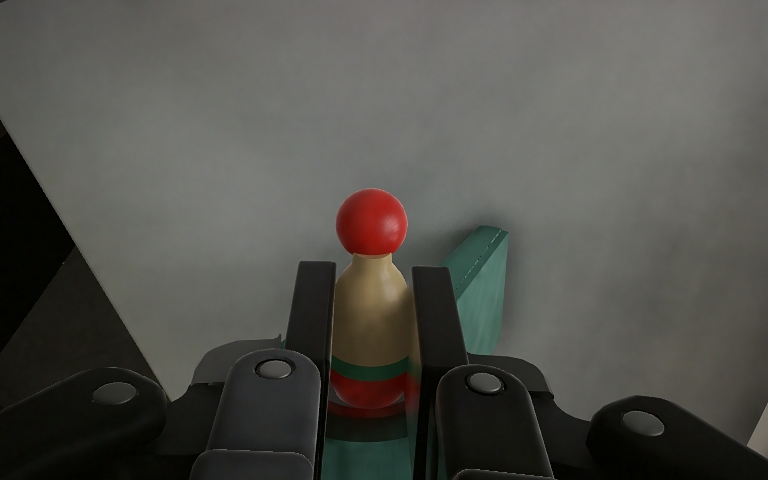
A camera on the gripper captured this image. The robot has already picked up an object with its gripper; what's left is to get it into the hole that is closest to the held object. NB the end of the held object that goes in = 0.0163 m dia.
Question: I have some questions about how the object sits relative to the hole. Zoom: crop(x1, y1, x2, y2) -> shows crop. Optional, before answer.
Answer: crop(210, 70, 620, 480)
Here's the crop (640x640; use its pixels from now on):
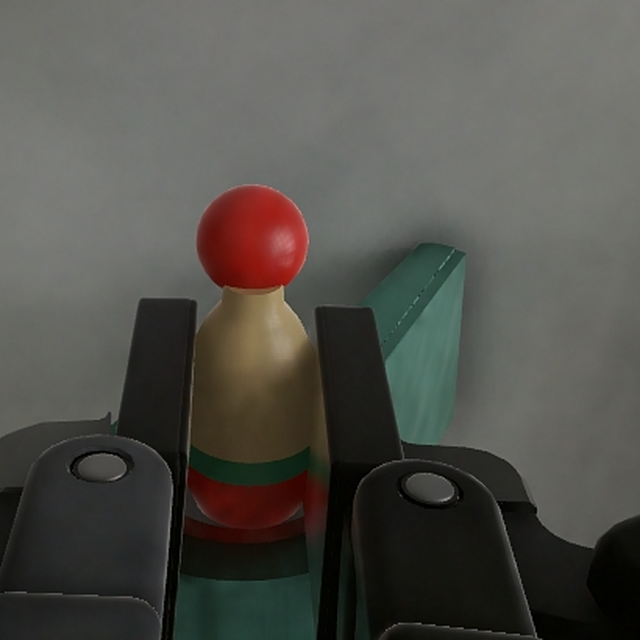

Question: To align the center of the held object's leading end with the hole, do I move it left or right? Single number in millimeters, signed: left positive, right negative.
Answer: 0

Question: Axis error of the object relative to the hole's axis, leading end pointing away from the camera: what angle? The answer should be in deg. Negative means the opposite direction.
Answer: 0
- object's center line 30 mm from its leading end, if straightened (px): [246, 271]
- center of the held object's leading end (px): [248, 499]
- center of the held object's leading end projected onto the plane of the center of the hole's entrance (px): [248, 501]
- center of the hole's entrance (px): [246, 469]

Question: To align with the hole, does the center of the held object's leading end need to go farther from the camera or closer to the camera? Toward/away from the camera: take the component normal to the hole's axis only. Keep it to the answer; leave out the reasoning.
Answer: farther

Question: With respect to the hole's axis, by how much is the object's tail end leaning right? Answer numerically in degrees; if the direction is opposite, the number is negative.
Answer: 1
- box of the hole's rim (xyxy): [154, 418, 337, 528]
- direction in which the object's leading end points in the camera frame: [-0.03, 0.89, 0.46]
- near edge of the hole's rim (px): [246, 528]
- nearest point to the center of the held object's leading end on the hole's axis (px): [246, 467]
